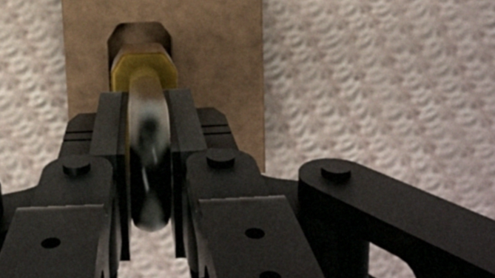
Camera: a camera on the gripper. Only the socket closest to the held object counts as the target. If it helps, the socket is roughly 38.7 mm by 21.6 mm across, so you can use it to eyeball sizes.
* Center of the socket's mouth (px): (141, 79)
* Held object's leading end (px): (143, 97)
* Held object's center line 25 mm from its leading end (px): (144, 112)
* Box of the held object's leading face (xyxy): [113, 42, 172, 152]
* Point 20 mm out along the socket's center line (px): (143, 95)
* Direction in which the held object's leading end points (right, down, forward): [-0.02, -0.04, 1.00]
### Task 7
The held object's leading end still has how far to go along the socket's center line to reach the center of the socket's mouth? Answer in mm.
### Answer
Can't tell exactly when looking along the axis: roughly 0 to 13 mm. A side view would help.
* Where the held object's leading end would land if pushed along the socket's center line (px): (142, 93)
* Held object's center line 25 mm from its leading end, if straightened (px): (145, 120)
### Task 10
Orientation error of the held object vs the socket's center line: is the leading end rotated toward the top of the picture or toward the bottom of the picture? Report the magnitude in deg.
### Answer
5.5 degrees down
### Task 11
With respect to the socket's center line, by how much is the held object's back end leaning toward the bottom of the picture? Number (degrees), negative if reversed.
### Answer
-5.5
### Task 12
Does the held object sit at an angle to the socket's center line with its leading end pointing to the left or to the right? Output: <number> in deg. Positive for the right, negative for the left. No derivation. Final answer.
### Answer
0.6
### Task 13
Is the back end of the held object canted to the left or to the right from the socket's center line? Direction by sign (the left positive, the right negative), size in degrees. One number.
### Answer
0.6
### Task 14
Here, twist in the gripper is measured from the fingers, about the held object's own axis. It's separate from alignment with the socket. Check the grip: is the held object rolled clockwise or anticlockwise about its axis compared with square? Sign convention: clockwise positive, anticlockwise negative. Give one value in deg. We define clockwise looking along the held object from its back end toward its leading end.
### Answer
1.3
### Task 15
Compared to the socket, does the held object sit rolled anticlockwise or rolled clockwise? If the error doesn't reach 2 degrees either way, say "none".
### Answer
none
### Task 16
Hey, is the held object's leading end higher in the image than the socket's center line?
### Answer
No
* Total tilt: 5.5 degrees
